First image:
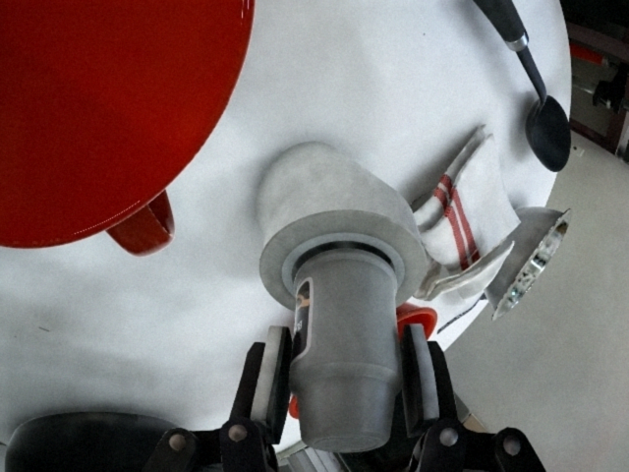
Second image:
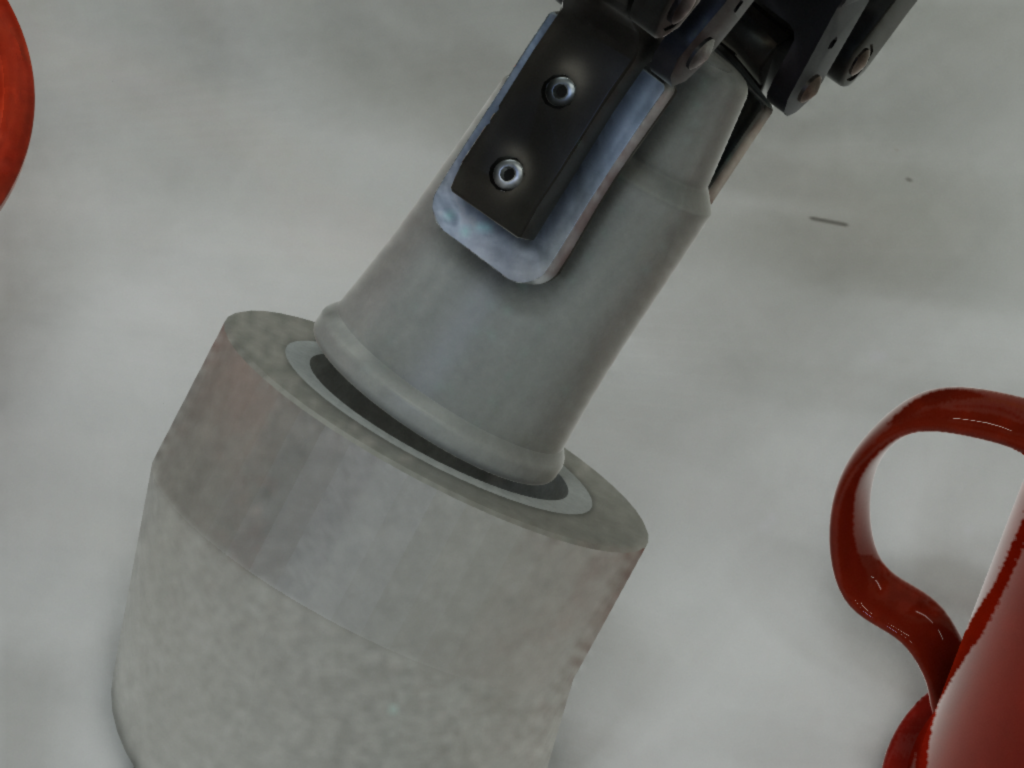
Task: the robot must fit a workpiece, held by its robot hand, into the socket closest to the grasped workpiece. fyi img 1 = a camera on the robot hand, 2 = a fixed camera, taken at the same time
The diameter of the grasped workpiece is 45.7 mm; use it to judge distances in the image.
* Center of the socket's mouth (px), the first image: (343,278)
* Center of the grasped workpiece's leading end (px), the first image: (345,285)
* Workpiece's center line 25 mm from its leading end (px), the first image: (346,331)
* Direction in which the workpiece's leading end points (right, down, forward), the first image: [0.05, -0.59, 0.80]
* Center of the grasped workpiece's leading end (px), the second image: (430,405)
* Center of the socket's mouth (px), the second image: (439,426)
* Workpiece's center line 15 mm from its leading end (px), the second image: (482,328)
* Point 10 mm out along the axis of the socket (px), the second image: (468,371)
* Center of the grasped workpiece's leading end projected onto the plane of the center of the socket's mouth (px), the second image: (424,417)
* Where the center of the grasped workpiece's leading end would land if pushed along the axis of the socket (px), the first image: (345,281)
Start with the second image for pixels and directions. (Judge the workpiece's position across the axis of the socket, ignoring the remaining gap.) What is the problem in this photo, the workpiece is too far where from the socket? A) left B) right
A
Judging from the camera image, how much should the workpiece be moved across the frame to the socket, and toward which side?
3 mm toward the right
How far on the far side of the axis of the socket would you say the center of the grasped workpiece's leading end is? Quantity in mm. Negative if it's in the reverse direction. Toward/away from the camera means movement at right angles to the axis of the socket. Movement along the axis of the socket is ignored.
0
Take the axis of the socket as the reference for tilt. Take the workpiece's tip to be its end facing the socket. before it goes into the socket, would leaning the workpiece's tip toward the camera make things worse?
no
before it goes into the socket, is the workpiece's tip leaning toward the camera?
no
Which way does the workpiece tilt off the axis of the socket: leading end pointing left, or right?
Left
